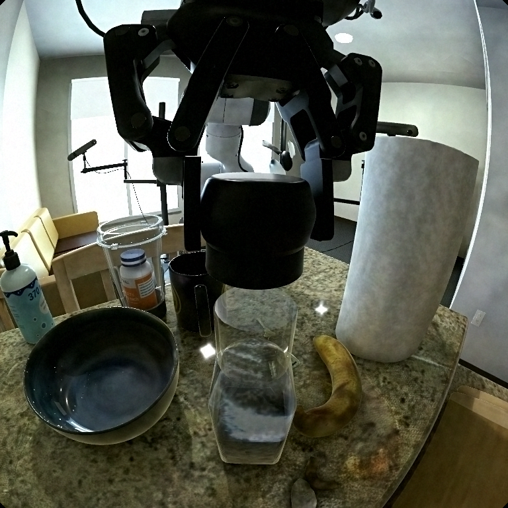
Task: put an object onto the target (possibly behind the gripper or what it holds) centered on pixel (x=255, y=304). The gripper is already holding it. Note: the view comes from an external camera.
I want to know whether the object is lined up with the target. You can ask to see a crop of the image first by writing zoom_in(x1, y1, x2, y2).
zoom_in(130, 100, 400, 370)
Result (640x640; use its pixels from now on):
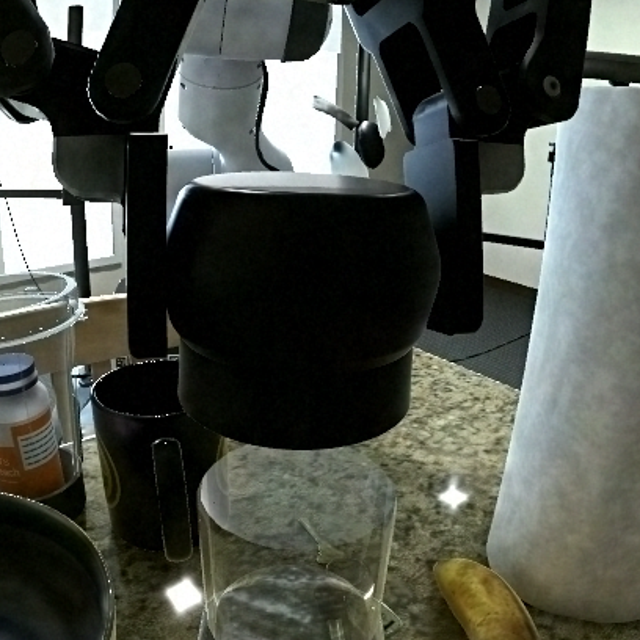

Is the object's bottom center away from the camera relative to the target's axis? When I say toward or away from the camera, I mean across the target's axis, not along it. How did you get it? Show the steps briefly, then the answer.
Bottom at (294, 389), target at (296, 486)
Gap along the axis ≈ 22.3 mm
Pushed straight on, it lands at (291, 479)
Its miss has a component of 7.2 px away from the camera
Scale that way ≈ 2.55 px/mm
Offset = 7.2 / 2.55 = 2.8 mm
Answer: yes
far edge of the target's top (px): (298, 437)
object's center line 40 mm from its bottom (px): (302, 192)
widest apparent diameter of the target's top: 193 px
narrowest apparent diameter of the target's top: 112 px
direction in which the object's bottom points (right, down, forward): [-0.04, 0.91, 0.40]
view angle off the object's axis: 64°
